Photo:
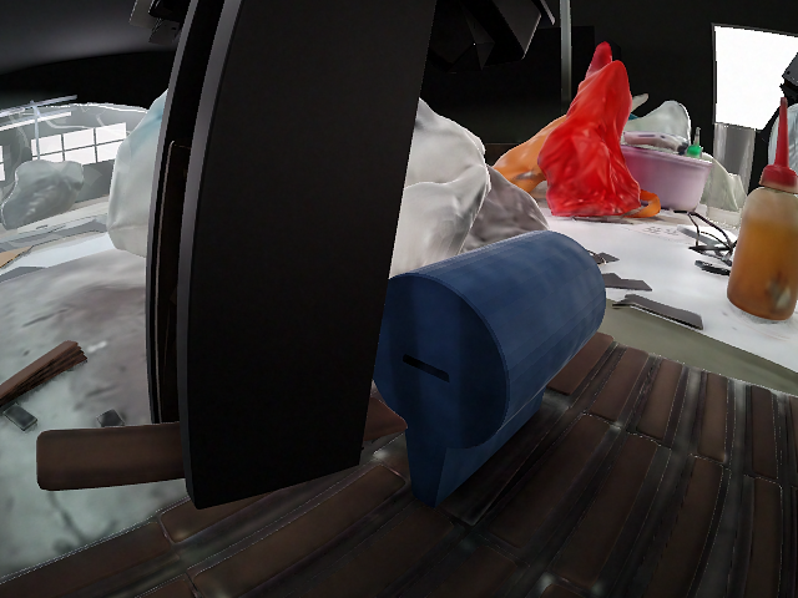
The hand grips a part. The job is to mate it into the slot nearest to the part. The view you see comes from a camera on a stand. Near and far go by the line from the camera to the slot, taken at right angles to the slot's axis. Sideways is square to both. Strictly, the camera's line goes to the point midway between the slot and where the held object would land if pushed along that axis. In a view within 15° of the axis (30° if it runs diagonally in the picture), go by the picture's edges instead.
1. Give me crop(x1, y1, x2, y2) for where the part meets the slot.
crop(360, 320, 490, 450)
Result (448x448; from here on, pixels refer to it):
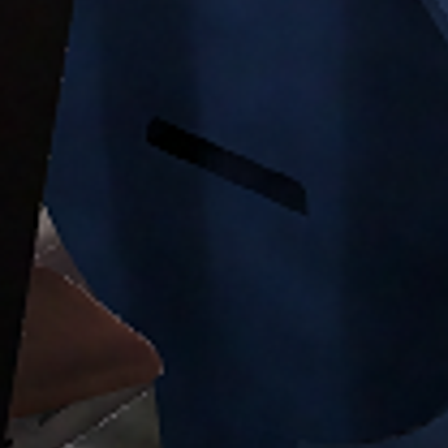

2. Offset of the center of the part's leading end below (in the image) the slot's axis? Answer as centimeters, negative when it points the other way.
0.4

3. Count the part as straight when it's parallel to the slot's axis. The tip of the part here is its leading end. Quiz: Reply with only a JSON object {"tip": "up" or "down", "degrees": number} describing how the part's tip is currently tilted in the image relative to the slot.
{"tip": "down", "degrees": 15}

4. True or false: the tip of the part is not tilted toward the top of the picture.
True

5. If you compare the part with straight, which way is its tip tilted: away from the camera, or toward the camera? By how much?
Away from the camera, 10 degrees

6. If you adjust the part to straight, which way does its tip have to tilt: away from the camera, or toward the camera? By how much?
Toward the camera, 10 degrees

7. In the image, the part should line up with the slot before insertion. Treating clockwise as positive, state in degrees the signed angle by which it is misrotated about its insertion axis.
+5°

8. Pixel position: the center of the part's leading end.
[107, 311]

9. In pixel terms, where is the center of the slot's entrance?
[224, 163]

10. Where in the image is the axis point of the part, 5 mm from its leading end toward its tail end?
[43, 325]

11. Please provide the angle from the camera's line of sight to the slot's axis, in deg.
49°

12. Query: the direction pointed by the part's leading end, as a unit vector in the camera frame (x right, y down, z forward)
[0.71, 0.03, 0.70]

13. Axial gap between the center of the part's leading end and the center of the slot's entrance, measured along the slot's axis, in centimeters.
1.2 cm

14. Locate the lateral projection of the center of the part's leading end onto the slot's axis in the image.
[85, 243]

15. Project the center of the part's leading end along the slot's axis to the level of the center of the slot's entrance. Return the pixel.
[243, 226]
